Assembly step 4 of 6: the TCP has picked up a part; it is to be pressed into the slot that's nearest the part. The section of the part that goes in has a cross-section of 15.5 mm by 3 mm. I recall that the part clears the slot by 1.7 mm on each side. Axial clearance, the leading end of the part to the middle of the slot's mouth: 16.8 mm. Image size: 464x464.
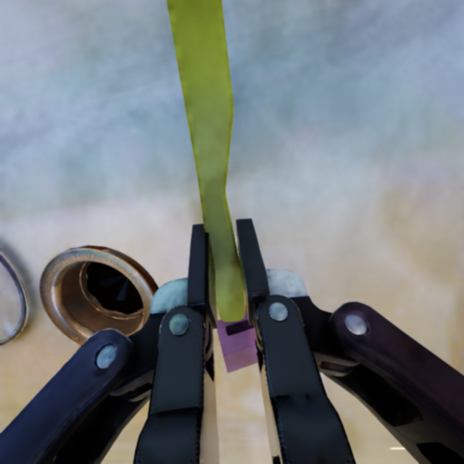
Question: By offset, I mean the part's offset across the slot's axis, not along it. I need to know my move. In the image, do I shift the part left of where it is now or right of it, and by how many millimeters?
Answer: Right of it, 3.8 mm

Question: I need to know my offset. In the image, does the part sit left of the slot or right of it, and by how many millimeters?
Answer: Left of it, 3.8 mm
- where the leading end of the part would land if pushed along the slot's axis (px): (235, 334)
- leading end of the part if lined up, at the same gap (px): (238, 312)

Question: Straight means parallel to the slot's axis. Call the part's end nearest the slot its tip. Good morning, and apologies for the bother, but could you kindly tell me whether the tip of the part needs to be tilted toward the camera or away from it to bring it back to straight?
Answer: Away

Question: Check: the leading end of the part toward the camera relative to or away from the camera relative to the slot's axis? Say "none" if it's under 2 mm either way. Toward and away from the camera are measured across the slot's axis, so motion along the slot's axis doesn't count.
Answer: toward

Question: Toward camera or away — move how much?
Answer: 4.3 mm away from the camera.

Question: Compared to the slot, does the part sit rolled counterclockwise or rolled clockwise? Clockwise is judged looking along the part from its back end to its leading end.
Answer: clockwise
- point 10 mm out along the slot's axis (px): (239, 318)
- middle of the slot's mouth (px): (240, 326)
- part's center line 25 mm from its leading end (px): (228, 290)
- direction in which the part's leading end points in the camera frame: [0.09, 0.82, 0.56]
